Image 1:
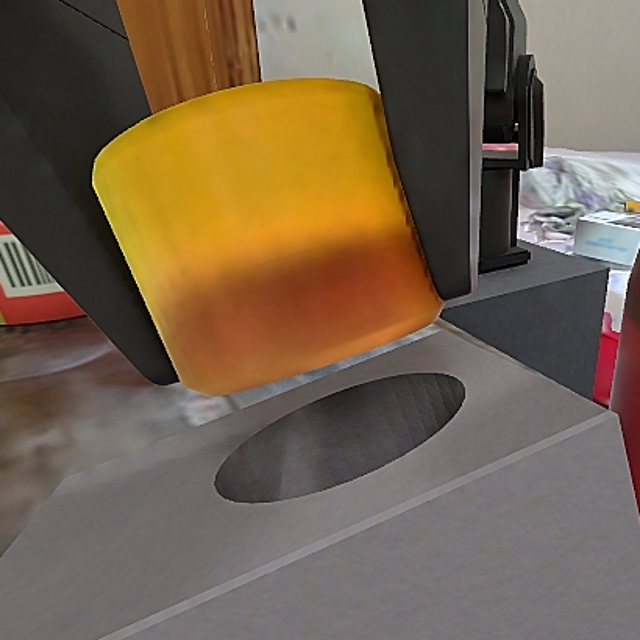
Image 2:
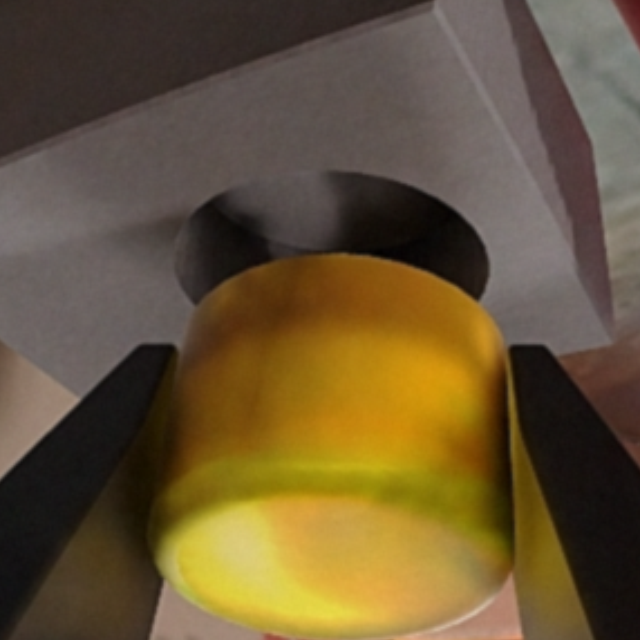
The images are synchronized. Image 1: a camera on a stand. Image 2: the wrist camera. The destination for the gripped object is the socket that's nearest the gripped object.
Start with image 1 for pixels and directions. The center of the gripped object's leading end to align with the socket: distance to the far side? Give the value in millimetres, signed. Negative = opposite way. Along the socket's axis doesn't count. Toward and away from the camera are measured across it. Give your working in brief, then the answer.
Image 1: leading end at x=325, y=353, socket at x=341, y=427
Image 2: leading end at x=344, y=352, socket at x=330, y=273
Let g be the gap along the axis, d the offset away from image 1's camera, and s the offset to the right in image 1
s ≈ 1.8 mm
In image 1 it looks 9.4 mm out along the axis: 0.95 g + 0.32 d = 9.4
In image 2 it looks 8.2 mm out along the axis: 0.82 g - 0.51 d - 0.27 s = 8.2
Solving: g = 10.1 mm, d = -0.7 mm
=> 0.7
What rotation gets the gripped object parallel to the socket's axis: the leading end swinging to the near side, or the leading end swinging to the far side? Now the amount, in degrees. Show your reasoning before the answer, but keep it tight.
If it were straight, the gripped object would be seen about 78° from end-on
It's seen about 86° from end-on
Its back end leans 86 - 78 = 8° to the far side, so its leading end points to the near side
=> 8° to the far side
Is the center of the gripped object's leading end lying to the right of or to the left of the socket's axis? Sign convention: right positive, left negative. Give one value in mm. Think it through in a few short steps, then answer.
Leading end at x=325, y=353, socket at x=341, y=427
Gap along the axis ≈ 10.2 mm
Pushed straight in, it lands at x=354, y=423
Its miss has a component of 13.5 px right
Scale that way ≈ 7.52 px/mm
Offset = 13.5 / 7.52 = 1.8 mm
=> 1.8
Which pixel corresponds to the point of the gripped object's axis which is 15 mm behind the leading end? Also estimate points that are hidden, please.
x=281, y=235
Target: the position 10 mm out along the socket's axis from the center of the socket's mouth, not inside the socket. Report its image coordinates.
x=312, y=359
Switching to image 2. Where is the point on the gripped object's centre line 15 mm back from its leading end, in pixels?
x=336, y=473
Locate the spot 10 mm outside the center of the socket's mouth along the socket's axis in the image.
x=326, y=351
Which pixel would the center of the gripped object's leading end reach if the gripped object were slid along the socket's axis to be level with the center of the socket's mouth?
x=347, y=273
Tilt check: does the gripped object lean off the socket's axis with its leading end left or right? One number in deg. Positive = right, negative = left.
1
